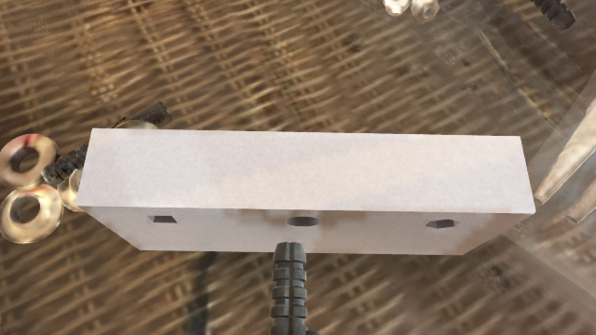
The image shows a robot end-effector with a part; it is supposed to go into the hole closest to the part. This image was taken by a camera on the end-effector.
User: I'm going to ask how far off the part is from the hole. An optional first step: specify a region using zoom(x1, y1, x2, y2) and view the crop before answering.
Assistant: zoom(170, 145, 360, 335)
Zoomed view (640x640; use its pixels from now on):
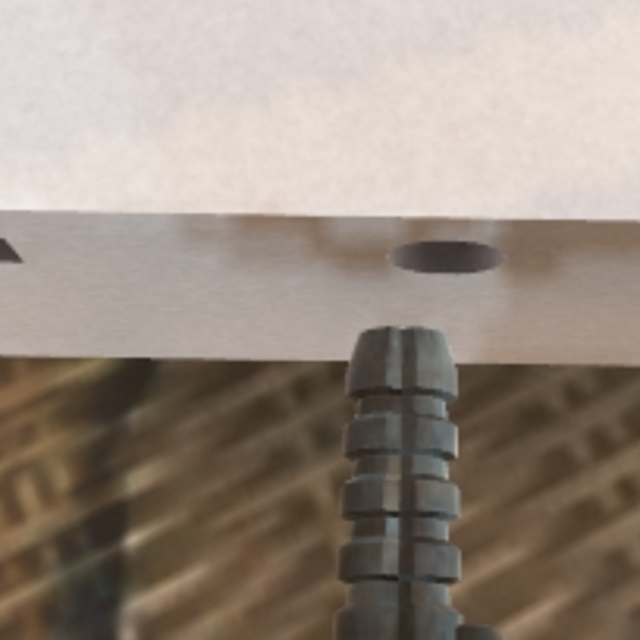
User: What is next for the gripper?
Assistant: Move the part 3.6 mm right and 2.9 mm farther from the camera. Then slide it straight in.
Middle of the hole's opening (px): [446, 258]
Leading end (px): [402, 333]
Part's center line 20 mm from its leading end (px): [398, 593]
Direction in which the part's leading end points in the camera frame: [0.01, -0.91, 0.41]
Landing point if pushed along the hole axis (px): [404, 247]
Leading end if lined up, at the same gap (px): [445, 342]
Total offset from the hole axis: 4.6 mm
